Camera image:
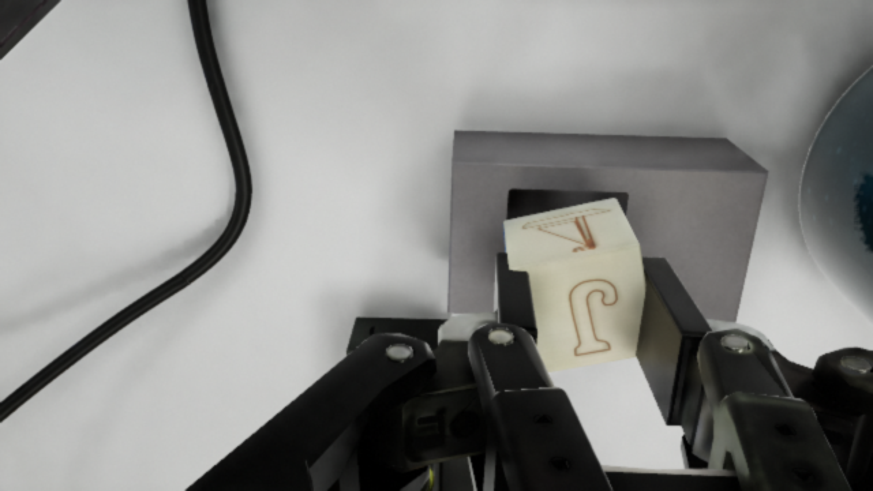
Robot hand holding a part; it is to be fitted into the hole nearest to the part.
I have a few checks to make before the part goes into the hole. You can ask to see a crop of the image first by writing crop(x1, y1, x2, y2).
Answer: crop(430, 160, 690, 420)
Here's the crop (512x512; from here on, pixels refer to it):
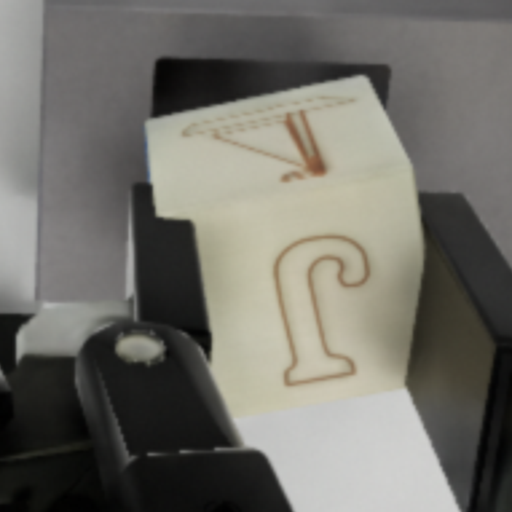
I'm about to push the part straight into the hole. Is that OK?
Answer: Not yet. Turn the part 15° clockwise, as seen from its back end. Then push it straight in.
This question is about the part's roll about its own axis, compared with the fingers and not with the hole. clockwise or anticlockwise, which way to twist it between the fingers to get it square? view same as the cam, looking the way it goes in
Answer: clockwise
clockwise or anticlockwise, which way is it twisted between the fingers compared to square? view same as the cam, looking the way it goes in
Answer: anticlockwise
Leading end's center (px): (271, 193)
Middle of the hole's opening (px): (262, 167)
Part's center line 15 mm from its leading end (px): (285, 244)
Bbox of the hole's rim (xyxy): [141, 57, 392, 271]
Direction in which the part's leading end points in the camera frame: [0.05, -0.42, 0.91]
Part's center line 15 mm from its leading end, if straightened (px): (286, 243)
